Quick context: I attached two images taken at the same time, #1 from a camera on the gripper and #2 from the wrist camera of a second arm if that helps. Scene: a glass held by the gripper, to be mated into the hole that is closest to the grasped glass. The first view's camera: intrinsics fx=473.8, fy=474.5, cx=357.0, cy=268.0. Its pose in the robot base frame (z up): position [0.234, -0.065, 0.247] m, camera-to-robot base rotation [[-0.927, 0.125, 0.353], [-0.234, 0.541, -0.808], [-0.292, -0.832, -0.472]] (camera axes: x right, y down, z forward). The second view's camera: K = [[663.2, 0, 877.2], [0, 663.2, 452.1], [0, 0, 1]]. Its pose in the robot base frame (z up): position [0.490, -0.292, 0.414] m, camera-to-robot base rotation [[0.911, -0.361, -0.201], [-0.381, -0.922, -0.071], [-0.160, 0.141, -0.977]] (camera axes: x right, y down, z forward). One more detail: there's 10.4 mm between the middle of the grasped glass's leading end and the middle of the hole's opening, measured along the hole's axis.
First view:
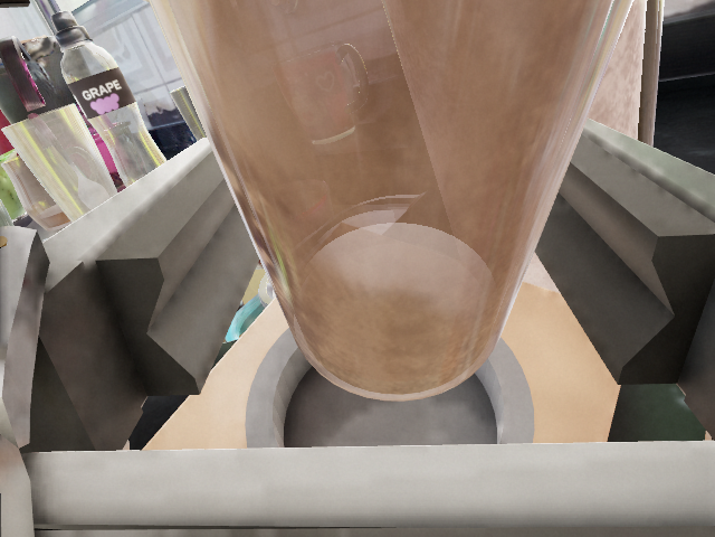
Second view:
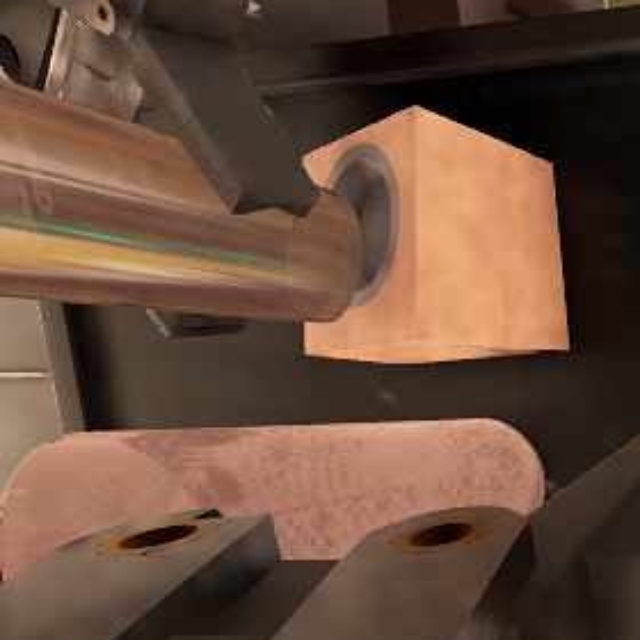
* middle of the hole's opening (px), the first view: (385,396)
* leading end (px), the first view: (394,308)
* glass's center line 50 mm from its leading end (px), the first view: (391,130)
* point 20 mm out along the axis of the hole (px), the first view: (380,348)
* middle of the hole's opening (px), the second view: (356,226)
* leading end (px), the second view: (334,259)
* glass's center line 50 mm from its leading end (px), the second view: (152,221)
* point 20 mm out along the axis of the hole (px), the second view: (296,211)
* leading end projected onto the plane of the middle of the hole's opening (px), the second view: (364,265)
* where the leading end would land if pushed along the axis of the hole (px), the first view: (396,333)

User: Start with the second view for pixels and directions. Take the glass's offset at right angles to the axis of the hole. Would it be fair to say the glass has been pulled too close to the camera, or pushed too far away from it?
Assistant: pulled

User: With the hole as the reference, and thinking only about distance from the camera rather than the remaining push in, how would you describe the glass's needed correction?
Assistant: Further from the camera

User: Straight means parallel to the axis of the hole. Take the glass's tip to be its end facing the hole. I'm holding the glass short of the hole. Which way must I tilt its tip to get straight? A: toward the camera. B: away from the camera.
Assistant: B

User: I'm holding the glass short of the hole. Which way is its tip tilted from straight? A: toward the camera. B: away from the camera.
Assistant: A
